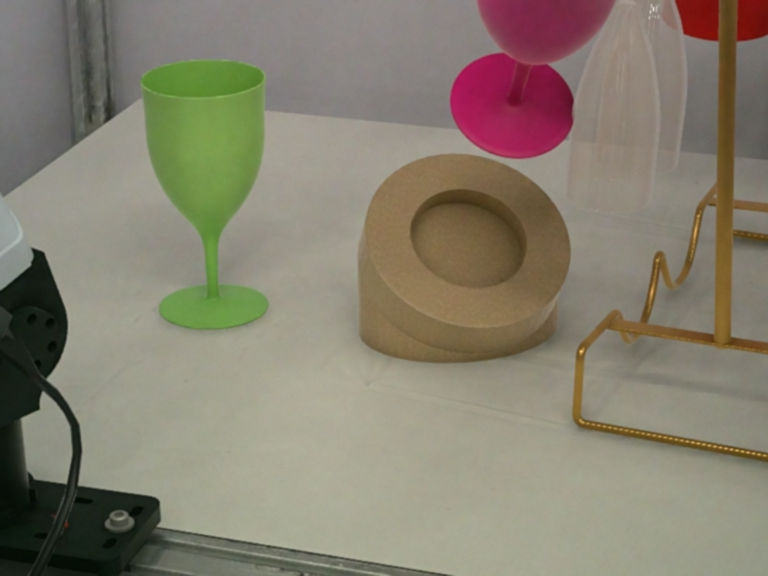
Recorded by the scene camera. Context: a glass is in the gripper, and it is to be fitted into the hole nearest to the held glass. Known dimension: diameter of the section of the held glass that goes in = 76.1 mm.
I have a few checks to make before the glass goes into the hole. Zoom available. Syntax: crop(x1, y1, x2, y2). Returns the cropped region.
crop(298, 0, 768, 470)
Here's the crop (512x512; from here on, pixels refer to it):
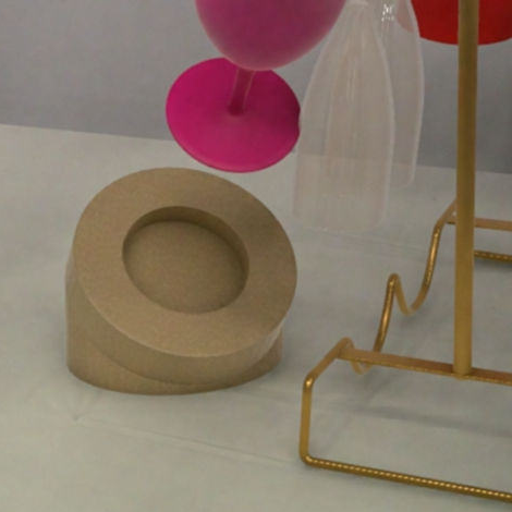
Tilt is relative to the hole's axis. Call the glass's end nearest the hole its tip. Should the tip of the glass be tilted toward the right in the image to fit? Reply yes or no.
no
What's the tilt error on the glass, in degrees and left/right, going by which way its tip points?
3° right
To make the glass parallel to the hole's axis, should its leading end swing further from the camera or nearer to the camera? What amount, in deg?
5 degrees nearer
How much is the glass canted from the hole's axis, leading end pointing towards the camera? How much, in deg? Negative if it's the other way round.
-5
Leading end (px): (233, 115)
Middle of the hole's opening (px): (186, 259)
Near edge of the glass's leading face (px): (214, 169)
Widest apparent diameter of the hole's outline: 130 px
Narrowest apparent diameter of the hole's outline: 104 px
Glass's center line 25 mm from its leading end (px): (240, 89)
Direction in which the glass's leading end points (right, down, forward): [-0.10, 0.48, 0.87]
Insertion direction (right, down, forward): [-0.17, 0.54, 0.83]
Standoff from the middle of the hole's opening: 142 mm
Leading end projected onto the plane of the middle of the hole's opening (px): (182, 259)
